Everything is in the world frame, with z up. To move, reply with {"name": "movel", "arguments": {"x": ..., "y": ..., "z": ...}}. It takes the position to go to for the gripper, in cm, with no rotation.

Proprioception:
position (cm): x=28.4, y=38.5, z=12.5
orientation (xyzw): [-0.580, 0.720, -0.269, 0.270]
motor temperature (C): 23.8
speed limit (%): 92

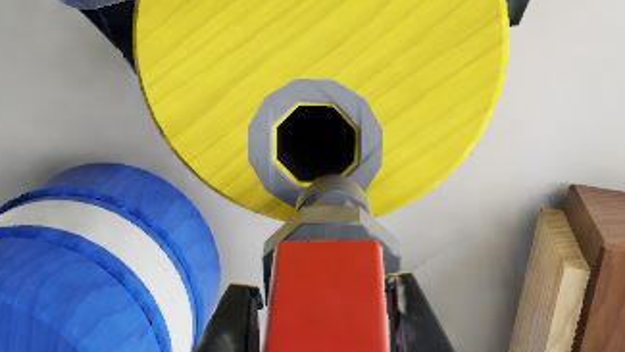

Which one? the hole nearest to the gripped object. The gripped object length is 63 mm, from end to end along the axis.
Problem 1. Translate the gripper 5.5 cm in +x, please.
{"name": "movel", "arguments": {"x": 33.9, "y": 38.5, "z": 12.5}}
